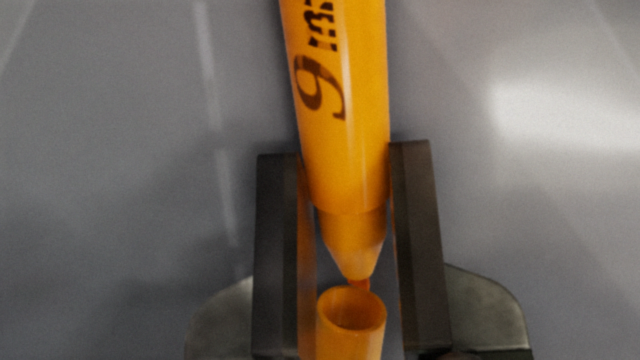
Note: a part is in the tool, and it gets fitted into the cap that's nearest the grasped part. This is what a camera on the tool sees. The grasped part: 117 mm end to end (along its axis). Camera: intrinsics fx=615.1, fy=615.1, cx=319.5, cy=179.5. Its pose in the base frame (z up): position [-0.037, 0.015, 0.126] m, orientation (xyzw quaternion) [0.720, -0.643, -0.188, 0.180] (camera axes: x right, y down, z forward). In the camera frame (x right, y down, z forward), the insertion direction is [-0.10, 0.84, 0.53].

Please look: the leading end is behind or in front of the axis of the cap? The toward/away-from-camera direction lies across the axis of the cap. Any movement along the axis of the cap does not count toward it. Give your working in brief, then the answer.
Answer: Leading end at (361,287), cap at (351,308)
Gap along the axis ≈ 5.8 mm
Pushed straight in, it lands at (358,306)
Its miss has a component of 2.7 px away from the viewer
Scale that way ≈ 3.05 px/mm
Offset = 2.7 / 3.05 = 0.9 mm
So: Behind

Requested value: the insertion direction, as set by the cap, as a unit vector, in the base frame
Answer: [-1.00, 0.00, -0.03]

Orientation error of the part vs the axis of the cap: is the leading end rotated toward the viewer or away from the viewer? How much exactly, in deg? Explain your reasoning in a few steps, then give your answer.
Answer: If it were straight, the part would be seen about 49° from end-on
It's seen about 47° from end-on
Its tail end leans 49 - 47 = 2° toward the viewer, so its leading end points away from the viewer
So: 2° away

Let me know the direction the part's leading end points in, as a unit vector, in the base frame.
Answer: [-0.98, -0.20, -0.05]

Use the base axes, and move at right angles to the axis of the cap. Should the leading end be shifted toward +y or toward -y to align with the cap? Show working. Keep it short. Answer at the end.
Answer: Move to the right ≈ -1.4 mm, along [0.00, -0.99, 0.13]
Move away from the viewer ≈ -0.9 mm, along [0.03, -0.13, -0.99]
y: -1.4 × -0.99 + -0.9 × -0.13 = 1.5 mm
So: +y

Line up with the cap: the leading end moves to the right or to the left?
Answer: Left

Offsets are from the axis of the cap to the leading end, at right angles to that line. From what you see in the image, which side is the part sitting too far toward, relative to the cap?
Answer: The right

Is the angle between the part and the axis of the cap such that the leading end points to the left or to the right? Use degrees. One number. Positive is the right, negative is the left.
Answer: 11
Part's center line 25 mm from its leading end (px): (353,195)
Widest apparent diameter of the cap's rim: 61 px
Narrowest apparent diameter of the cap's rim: 42 px
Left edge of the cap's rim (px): (322,302)
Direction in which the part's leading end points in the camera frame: [0.11, 0.84, 0.54]
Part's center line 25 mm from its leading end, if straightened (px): (378,194)
